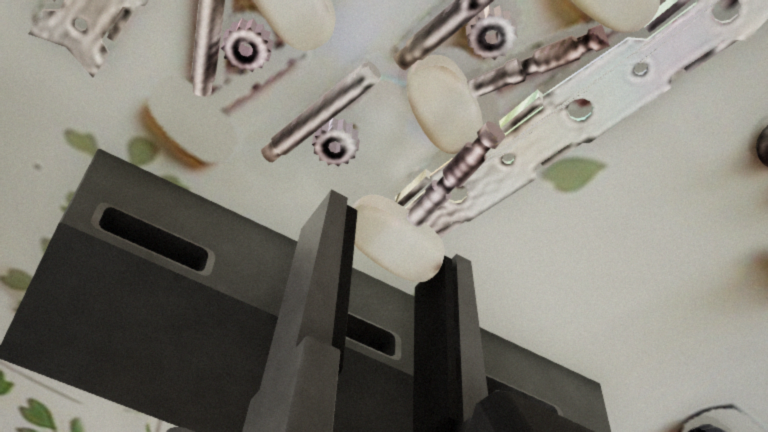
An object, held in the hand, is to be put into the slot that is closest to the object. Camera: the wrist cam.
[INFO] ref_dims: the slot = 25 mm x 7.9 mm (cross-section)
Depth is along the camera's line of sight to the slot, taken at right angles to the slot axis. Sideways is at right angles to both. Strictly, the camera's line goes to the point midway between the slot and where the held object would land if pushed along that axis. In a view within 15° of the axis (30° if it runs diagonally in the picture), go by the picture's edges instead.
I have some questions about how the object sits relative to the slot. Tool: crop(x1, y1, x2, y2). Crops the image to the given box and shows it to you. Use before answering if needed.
crop(140, 50, 490, 400)
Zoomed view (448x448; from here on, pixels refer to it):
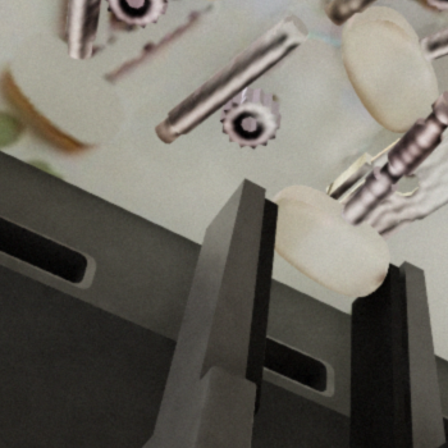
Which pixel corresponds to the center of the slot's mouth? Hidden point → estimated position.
x=270, y=354
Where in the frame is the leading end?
x=304, y=266
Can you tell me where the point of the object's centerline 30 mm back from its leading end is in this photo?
x=407, y=152
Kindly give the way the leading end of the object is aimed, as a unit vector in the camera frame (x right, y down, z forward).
[-0.56, 0.64, 0.53]
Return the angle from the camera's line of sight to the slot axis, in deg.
51.0 degrees
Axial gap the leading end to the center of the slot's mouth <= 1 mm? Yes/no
no
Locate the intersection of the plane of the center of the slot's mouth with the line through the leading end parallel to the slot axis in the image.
x=242, y=343
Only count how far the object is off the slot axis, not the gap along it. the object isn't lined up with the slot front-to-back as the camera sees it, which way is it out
forward, toward the camera
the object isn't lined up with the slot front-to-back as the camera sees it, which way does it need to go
back, away from the camera
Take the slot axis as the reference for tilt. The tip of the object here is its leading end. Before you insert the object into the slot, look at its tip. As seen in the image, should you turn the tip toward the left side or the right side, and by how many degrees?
The right side, 2.9 degrees
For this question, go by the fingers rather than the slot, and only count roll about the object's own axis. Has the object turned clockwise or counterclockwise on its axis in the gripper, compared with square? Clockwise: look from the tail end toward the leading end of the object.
clockwise
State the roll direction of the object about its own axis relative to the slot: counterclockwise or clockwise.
clockwise
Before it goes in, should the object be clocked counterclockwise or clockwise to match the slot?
counterclockwise
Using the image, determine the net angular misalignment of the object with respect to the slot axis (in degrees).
2.9 degrees
